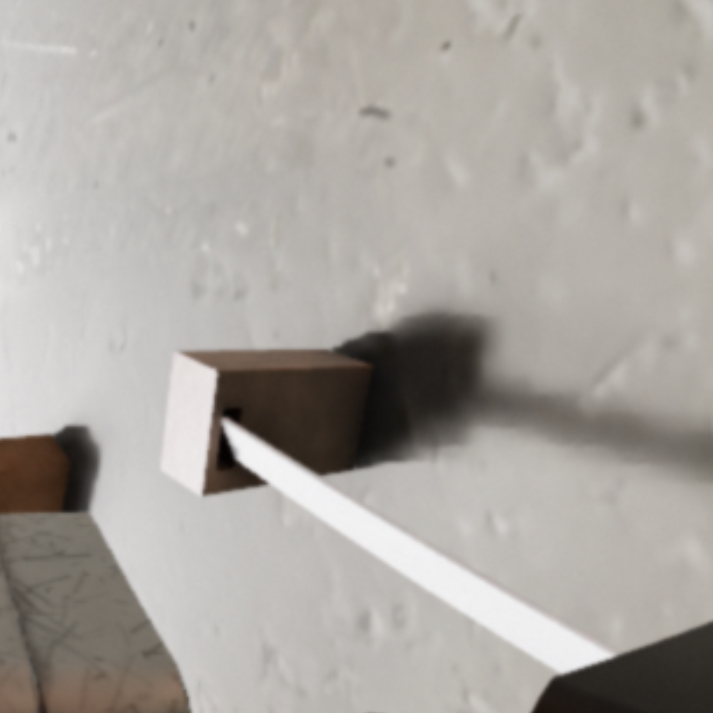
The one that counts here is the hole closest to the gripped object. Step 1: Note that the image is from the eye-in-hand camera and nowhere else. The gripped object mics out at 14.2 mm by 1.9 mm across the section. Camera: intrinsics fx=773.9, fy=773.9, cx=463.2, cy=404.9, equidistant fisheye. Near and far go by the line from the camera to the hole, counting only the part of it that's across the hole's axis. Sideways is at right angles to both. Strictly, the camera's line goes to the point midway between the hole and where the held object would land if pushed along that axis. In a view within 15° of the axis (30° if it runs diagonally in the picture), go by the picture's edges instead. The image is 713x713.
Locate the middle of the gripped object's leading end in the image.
x=230, y=438
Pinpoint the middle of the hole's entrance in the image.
x=228, y=439
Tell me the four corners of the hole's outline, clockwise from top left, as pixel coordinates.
x=223, y=408, x=242, y=407, x=234, y=468, x=215, y=471
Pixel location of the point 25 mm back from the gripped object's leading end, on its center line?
x=273, y=466
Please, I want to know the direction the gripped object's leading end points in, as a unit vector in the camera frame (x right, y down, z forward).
[-0.68, -0.27, 0.68]
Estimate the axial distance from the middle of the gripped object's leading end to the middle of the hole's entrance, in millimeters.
1
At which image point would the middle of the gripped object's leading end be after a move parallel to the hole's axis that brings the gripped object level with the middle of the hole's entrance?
x=228, y=437
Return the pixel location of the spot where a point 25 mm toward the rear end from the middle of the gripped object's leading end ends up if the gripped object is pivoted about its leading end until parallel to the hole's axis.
x=285, y=468
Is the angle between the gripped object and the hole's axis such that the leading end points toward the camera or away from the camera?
away
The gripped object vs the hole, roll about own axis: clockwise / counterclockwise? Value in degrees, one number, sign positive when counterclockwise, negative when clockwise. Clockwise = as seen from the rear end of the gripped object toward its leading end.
27.6
